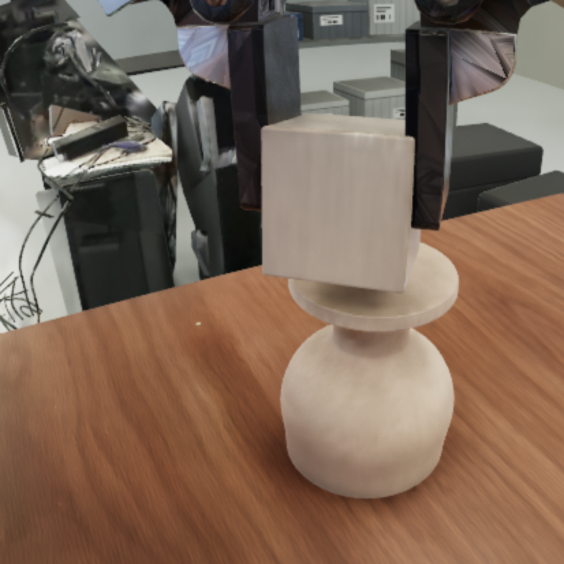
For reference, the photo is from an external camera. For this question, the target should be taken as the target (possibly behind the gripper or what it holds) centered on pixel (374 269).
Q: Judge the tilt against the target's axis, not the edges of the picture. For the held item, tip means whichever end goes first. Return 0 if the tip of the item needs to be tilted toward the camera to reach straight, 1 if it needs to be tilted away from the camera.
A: 1
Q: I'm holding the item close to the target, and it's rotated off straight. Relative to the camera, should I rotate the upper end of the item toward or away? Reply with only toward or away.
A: toward
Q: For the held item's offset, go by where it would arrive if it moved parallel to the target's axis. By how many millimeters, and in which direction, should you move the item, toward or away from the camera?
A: 12.8 mm away from the camera
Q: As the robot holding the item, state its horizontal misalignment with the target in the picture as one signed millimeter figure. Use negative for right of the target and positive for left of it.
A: +6.2 mm
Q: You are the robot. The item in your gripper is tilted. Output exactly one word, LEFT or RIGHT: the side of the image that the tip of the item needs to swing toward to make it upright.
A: RIGHT
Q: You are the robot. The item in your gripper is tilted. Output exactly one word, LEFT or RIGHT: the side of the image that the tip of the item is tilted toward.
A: LEFT
